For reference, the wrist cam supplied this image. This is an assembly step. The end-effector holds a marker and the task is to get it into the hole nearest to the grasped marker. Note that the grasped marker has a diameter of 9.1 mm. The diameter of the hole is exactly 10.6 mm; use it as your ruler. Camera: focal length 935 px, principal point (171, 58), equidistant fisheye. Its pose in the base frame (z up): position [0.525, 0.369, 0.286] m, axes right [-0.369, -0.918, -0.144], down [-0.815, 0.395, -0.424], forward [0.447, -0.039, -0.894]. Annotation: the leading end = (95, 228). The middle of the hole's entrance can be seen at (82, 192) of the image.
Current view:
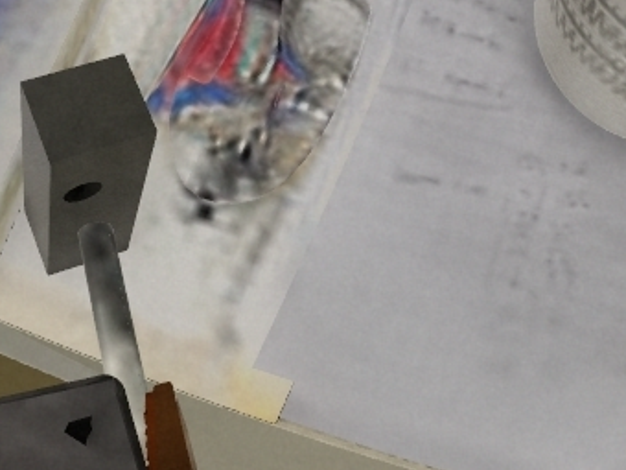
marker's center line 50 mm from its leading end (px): (133, 416)
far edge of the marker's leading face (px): (97, 236)
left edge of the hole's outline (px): (63, 199)
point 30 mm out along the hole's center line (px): (124, 299)
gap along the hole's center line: 9.5 mm
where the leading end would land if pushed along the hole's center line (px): (82, 196)
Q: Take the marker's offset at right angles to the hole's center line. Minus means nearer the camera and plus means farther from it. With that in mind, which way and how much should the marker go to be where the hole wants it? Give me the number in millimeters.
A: -2.4 mm
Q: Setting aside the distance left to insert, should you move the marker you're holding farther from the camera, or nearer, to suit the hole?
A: Nearer
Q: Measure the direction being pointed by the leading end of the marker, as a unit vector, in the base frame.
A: [0.98, -0.14, -0.17]
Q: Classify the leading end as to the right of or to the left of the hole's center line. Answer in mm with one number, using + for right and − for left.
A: -0.5
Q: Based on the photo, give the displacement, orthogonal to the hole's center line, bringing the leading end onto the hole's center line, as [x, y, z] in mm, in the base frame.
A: [0.0, -0.7, 2.3]
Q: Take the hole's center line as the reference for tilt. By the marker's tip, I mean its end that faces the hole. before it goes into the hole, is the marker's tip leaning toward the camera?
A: no
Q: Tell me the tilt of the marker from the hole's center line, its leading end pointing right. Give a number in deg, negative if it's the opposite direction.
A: +9
